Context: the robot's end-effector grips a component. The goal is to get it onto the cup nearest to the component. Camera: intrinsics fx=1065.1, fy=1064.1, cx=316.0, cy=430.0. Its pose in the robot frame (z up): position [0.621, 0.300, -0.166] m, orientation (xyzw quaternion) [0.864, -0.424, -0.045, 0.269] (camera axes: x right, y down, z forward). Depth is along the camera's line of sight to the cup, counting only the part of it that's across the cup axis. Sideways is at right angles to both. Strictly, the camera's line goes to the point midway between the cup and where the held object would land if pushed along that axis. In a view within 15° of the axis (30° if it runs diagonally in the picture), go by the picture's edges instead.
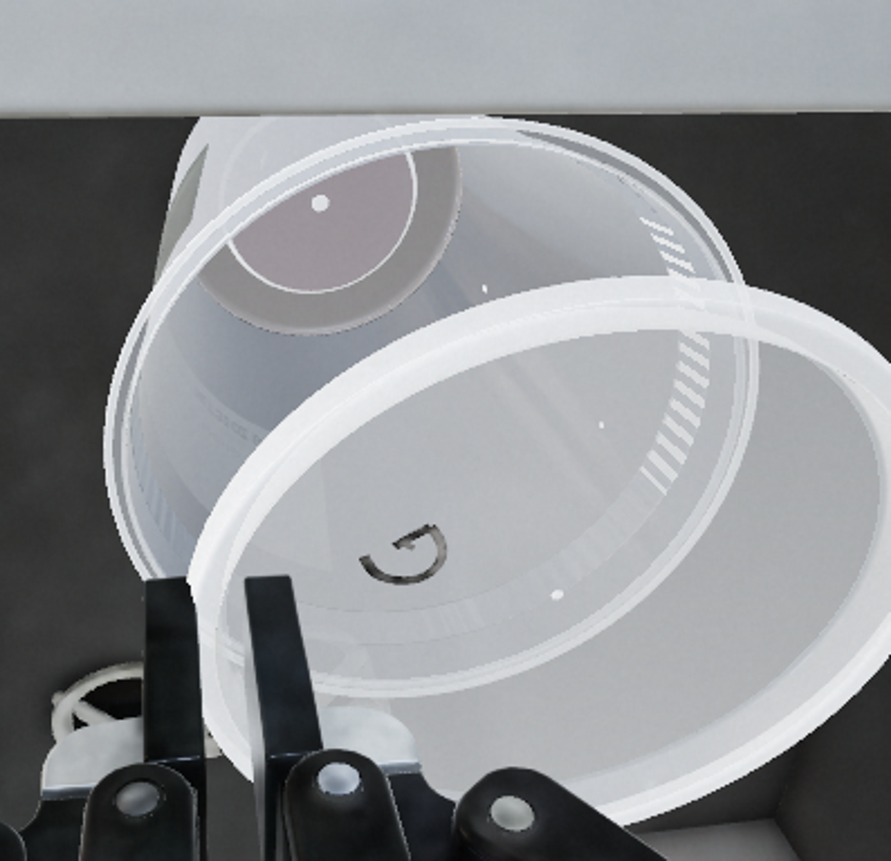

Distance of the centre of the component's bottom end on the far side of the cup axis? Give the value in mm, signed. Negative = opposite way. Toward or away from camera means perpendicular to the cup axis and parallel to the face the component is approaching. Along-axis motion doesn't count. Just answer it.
+14.7
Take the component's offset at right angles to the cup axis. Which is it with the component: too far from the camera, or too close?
Too far from the camera, 14.7 mm.
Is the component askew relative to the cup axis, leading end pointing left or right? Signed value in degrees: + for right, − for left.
+4
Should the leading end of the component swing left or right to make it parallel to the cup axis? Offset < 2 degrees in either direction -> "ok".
left
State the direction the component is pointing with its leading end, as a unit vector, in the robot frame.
[0.09, 0.05, -0.99]
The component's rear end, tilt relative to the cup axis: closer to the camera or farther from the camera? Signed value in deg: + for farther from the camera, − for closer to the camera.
+5
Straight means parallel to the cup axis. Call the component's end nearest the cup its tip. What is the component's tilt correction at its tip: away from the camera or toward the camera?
The tip needs 5° away from the camera.
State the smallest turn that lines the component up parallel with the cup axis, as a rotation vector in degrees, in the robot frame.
[-3, 5, 0]
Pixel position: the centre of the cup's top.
(442, 454)
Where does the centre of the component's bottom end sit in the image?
(556, 591)
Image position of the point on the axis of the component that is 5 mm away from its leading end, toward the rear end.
(566, 614)
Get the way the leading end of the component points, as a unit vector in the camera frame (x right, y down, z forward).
[-0.13, -0.59, 0.80]
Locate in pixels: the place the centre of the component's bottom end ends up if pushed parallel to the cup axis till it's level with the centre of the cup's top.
(505, 497)
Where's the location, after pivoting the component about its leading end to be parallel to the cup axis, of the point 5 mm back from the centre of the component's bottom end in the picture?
(567, 611)
